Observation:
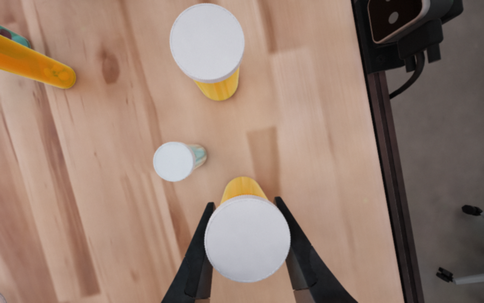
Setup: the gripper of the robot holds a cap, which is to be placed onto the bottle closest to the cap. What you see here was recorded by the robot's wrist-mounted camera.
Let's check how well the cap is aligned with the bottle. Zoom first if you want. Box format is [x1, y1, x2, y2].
[170, 150, 310, 290]
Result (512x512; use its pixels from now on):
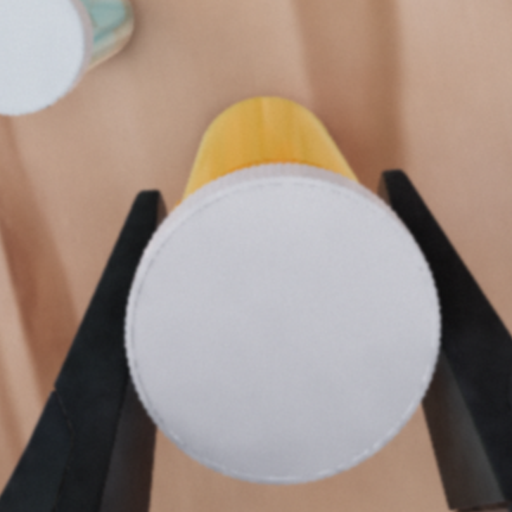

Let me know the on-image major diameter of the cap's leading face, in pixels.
300

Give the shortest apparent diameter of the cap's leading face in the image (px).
290

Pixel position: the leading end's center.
(281, 309)

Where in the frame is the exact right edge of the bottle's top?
(395, 258)

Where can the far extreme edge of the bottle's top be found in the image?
(293, 386)

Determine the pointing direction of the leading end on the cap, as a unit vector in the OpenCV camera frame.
[-0.04, -0.04, 1.00]

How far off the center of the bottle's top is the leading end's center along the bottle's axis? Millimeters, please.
15.4 mm

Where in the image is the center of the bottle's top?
(279, 273)

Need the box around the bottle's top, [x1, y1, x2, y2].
[164, 160, 394, 385]

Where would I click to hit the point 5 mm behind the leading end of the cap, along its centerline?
(283, 327)

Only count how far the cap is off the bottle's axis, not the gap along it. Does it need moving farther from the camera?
Yes.

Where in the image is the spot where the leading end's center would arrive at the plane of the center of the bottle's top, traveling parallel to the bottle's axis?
(276, 263)

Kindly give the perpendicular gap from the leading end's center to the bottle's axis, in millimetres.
1.9
